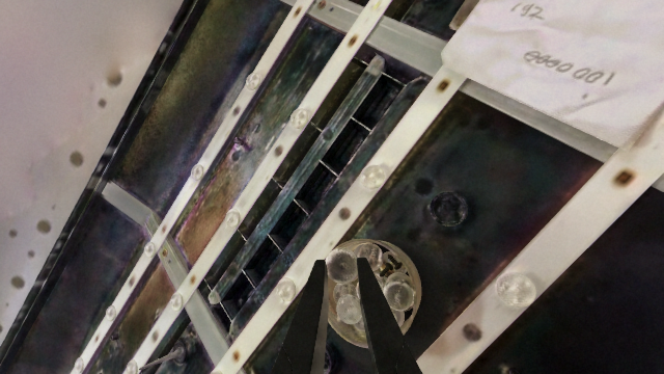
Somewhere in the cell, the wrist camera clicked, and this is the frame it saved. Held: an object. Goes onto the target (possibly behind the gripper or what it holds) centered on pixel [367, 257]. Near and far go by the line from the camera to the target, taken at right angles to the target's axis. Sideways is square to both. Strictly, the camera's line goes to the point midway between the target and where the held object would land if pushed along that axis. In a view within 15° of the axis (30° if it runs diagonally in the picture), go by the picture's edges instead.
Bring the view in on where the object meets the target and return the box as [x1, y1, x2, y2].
[300, 210, 410, 320]
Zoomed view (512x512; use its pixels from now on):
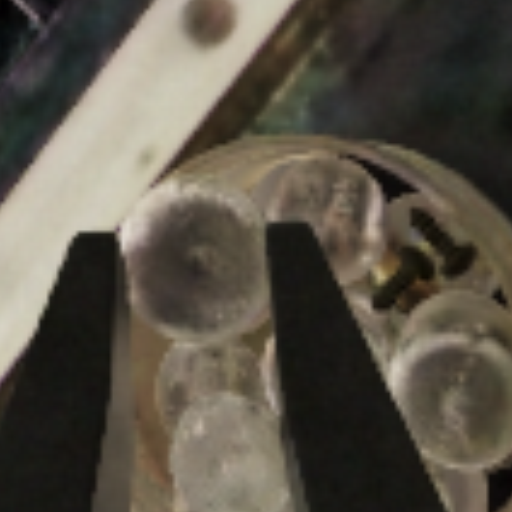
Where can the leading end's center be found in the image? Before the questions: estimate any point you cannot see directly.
(197,256)
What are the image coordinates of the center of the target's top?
(317,222)
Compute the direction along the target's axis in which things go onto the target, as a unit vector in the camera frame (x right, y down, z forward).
[0.46, 0.14, 0.88]
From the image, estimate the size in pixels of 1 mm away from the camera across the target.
7.7
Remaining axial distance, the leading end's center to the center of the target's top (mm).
34.7 mm
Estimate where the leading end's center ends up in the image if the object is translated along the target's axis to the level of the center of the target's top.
(318,223)
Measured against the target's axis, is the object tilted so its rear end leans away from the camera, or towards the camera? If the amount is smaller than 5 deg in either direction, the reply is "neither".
Towards
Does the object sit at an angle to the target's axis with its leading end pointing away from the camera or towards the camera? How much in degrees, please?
Away, 24 deg
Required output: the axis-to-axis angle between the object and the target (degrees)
25 deg
